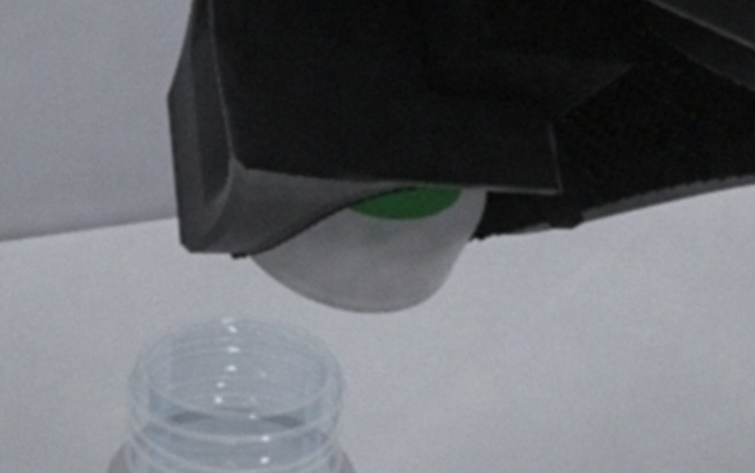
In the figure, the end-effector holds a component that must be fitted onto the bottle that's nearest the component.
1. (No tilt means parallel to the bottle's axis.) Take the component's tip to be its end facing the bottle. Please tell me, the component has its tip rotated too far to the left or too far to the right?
Too far to the left.

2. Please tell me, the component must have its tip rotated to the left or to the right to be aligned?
To the right.

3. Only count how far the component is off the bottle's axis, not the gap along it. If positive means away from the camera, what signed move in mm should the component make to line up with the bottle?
-12 mm

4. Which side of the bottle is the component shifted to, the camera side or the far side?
The far side, 12 mm.

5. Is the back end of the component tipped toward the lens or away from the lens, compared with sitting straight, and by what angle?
Toward the lens, 20.2°

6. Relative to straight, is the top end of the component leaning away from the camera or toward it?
It leans 20.2 degrees toward the camera.

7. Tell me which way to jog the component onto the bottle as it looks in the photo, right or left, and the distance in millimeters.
Left, 12 millimeters

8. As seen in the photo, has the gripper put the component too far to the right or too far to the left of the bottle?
It has put it too far to the right.
